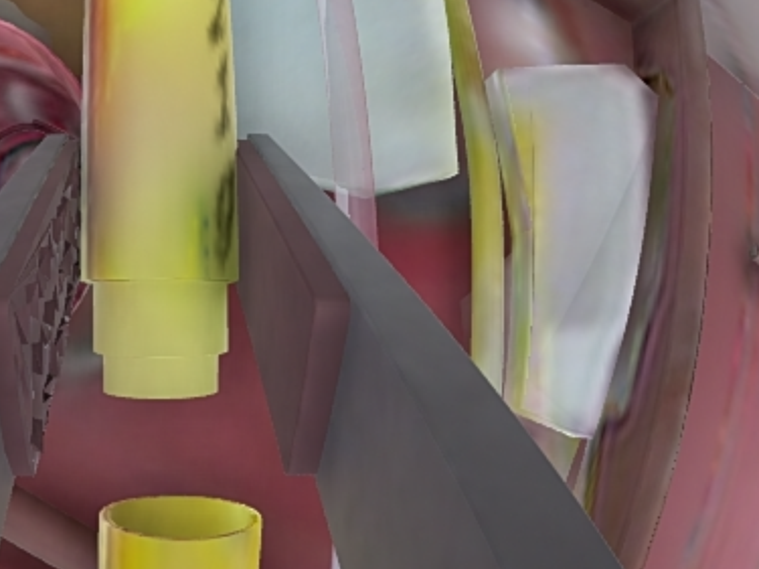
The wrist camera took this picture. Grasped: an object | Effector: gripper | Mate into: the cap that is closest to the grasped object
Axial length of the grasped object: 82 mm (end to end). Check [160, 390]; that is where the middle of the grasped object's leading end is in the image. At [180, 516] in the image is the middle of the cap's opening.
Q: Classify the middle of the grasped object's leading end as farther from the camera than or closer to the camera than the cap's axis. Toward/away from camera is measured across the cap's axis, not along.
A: Farther

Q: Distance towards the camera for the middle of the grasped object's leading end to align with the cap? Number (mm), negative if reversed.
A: 3

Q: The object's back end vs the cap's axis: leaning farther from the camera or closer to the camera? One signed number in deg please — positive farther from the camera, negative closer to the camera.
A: -2.5

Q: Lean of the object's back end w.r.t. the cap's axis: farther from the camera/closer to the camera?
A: Closer

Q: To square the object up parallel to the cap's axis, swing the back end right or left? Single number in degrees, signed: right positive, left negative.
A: 1.3
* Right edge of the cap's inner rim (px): [252, 516]
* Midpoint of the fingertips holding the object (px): [158, 194]
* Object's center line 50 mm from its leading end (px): [158, 71]
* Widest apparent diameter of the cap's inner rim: 141 px
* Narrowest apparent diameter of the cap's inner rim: 41 px
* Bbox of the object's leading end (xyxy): [103, 383, 217, 398]
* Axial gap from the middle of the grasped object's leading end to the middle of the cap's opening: 19 mm
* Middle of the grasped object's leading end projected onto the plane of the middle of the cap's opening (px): [157, 510]
